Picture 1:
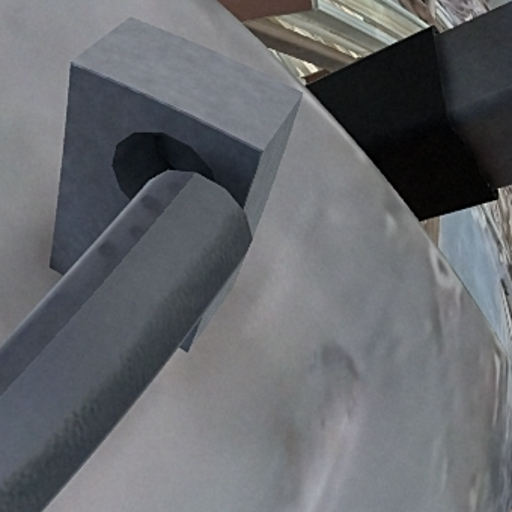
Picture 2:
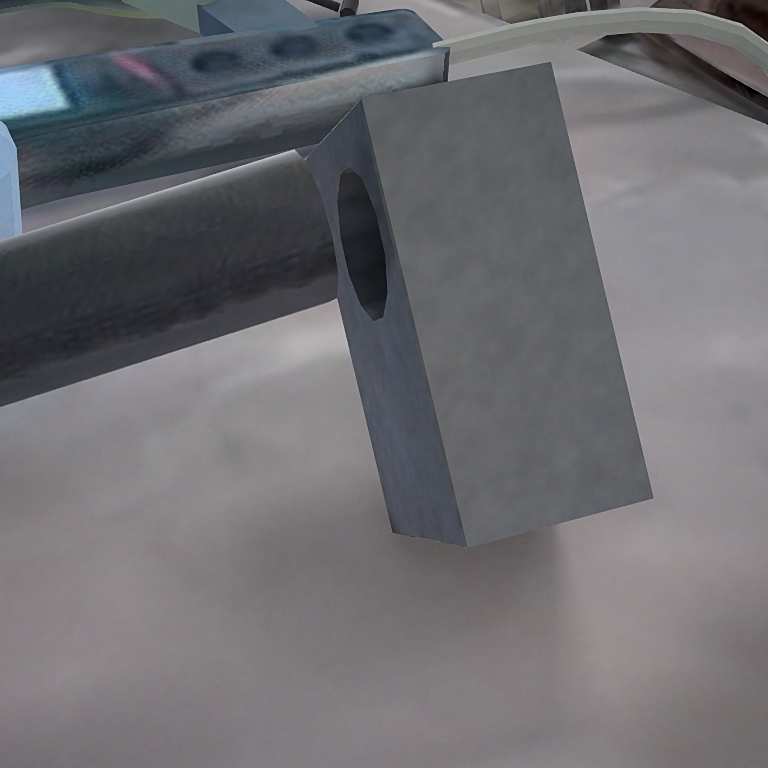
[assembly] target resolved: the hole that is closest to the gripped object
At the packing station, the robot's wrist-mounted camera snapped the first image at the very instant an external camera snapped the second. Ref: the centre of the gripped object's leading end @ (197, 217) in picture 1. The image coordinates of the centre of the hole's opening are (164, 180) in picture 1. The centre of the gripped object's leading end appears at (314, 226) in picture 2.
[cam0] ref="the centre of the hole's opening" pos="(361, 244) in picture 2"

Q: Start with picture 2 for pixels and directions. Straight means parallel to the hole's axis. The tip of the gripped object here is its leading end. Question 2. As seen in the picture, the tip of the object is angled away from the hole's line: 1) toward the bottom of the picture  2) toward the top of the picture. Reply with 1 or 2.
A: 2
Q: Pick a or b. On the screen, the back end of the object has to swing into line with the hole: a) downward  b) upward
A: b
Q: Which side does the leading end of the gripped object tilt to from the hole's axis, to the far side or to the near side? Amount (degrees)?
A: 0 deg
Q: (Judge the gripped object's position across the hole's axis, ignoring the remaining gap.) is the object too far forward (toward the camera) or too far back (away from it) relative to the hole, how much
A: too far forward, 18 mm
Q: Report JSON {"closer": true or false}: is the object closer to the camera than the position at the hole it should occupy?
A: {"closer": true}
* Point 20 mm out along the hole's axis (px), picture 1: (136, 211)
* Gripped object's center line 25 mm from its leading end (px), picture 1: (159, 267)
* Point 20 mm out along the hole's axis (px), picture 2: (279, 262)
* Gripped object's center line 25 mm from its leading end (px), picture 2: (207, 260)
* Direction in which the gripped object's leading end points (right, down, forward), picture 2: [0.93, -0.32, 0.21]
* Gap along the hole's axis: 1.4 cm
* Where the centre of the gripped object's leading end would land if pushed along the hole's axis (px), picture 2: (373, 213)
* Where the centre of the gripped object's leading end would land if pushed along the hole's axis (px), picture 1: (215, 195)
